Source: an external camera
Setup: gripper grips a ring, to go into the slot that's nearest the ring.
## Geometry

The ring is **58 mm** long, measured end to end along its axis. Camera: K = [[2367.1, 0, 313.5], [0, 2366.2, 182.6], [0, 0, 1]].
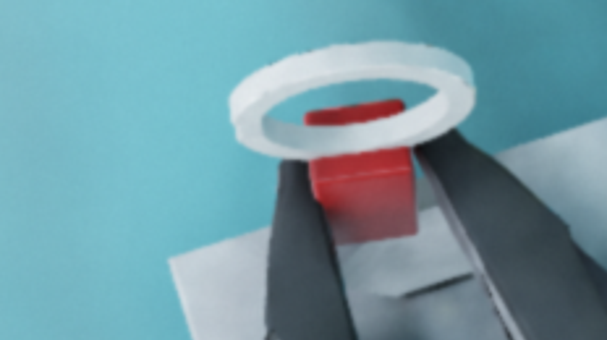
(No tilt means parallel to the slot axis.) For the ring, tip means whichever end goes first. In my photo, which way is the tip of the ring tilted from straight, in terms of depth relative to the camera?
Away from the camera
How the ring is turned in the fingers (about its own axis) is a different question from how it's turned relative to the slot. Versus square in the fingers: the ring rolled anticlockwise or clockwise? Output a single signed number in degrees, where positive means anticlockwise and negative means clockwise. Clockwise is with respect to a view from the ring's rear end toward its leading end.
-12
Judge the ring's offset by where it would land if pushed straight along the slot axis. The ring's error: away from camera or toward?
Away from the camera.
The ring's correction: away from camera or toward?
Toward the camera.
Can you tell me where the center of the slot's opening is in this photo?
(438, 247)
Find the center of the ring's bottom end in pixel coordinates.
(369, 207)
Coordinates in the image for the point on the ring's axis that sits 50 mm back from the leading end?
(348, 80)
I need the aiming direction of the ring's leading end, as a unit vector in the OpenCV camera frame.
[0.07, 0.33, 0.94]
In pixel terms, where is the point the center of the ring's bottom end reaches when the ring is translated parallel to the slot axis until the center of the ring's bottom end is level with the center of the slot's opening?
(370, 214)
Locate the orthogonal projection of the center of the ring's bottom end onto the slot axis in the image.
(438, 241)
